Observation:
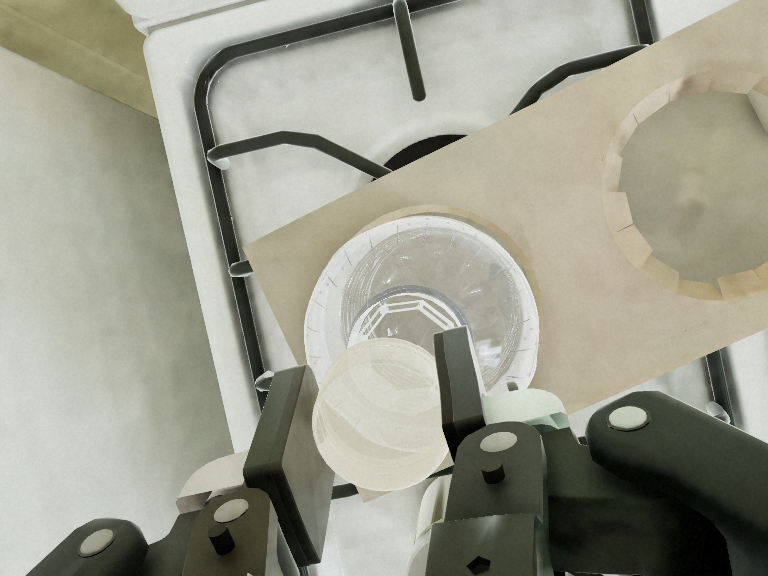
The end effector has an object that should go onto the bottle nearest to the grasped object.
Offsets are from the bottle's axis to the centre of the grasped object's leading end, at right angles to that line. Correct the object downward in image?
No
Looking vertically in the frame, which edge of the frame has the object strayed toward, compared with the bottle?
The bottom edge
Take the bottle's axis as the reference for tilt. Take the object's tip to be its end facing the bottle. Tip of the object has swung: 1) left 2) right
1
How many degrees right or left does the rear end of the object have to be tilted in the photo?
3° left.
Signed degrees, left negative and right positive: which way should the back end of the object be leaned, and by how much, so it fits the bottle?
-3°
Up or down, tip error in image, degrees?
Up 10°
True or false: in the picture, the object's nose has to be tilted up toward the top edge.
False
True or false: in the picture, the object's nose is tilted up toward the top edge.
True
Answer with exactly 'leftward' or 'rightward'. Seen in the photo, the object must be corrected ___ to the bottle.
rightward
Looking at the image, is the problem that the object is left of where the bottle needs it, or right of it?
It's left of it.
